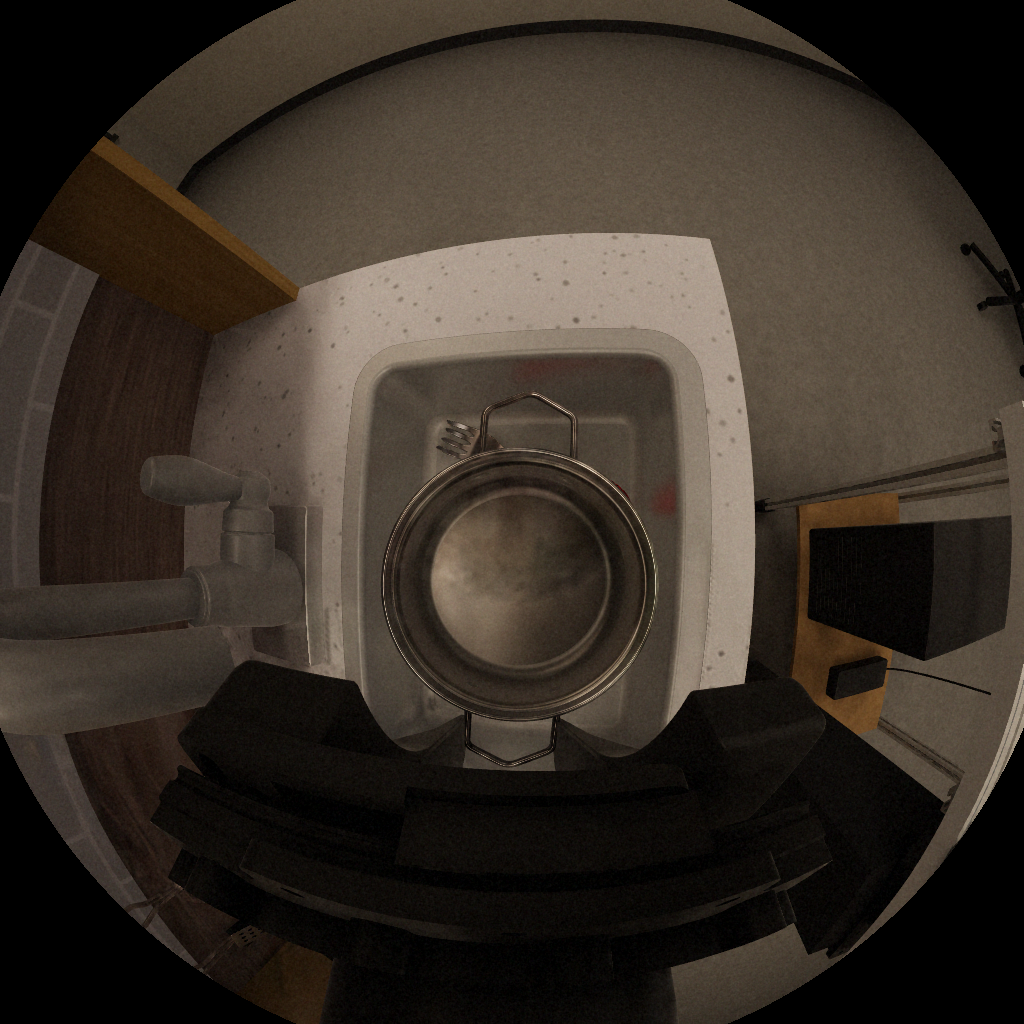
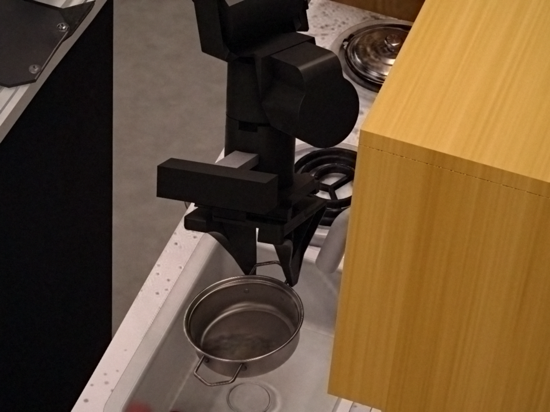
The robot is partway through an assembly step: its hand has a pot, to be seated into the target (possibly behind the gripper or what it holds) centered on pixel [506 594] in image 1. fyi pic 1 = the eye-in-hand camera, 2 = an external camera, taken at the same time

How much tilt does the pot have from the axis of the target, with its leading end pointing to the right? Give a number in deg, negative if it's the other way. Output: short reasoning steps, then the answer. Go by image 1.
Leading end at (519, 581)
30 mm back along its center line: (520, 589)
If it were straight, that would be at (504, 591)
The difference has a component of 15.4 px to the right
At about 2.86 px/mm, that's 15.4 / 2.86 = 5.4 mm
Its back end leans asin(5.4 / 30) = 10° that way, so its leading end points to the left
Answer: -10
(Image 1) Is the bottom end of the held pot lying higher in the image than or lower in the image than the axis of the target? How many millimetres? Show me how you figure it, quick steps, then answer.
Leading end at (519, 581), target at (506, 594)
Gap along the axis ≈ 13.2 mm
Pushed straight in, it lands at (524, 578)
Its miss has a component of 17.0 px toward the top of the picture
Scale that way ≈ 2.15 px/mm
Offset = 17.0 / 2.15 = 7.9 mm
Answer: 7.9 mm higher
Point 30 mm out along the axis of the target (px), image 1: (490, 606)
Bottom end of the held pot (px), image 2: (247, 342)
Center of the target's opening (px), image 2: (259, 349)
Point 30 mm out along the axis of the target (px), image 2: (261, 325)
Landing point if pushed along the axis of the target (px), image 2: (247, 353)
